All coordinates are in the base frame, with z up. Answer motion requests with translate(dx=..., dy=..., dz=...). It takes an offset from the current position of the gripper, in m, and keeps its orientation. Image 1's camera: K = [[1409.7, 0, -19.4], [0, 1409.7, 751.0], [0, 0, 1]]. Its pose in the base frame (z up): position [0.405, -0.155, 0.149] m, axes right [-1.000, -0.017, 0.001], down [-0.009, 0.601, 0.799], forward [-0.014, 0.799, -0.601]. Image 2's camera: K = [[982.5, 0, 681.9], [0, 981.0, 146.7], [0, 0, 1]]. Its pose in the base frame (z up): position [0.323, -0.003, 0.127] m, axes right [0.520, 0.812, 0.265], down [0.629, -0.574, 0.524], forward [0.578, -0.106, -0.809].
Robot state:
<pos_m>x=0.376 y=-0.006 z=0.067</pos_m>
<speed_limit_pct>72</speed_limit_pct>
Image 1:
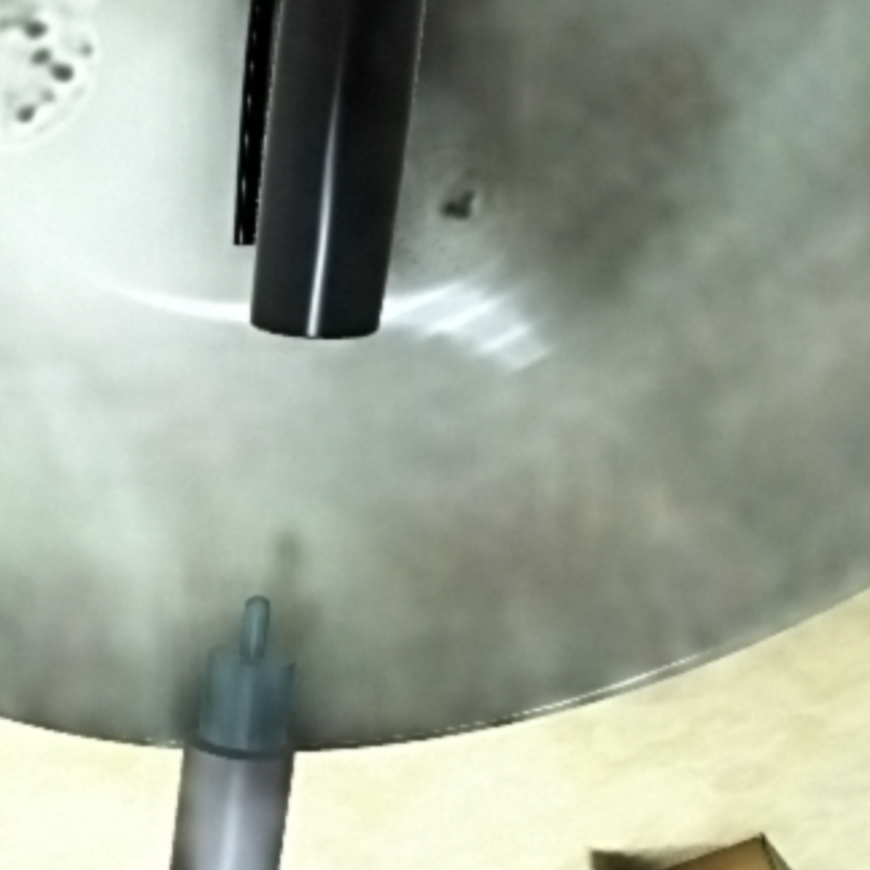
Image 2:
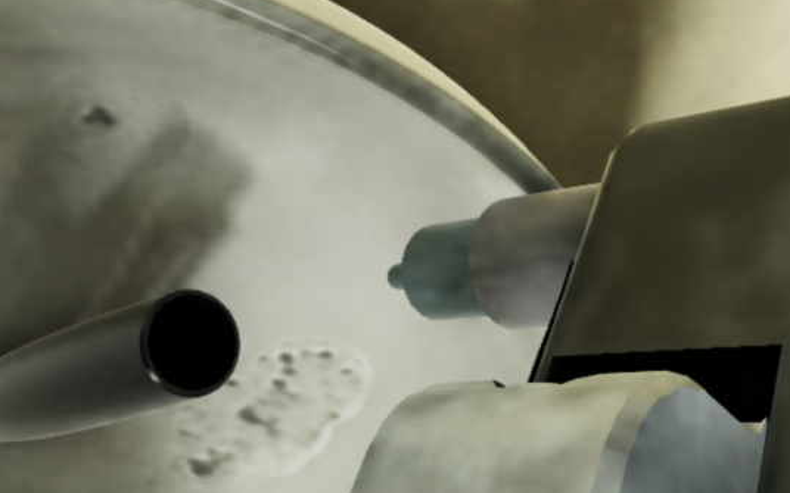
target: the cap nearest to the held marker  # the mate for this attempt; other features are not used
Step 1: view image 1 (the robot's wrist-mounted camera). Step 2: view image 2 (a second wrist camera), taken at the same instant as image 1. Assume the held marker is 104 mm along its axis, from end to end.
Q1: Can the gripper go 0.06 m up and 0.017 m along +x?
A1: translate(dx=0.017, dy=0.000, dz=0.060)
